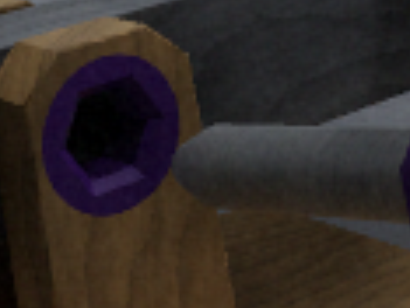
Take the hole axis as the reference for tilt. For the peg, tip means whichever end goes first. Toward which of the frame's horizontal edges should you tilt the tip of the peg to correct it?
Toward the top edge
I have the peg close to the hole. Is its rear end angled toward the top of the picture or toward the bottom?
Top
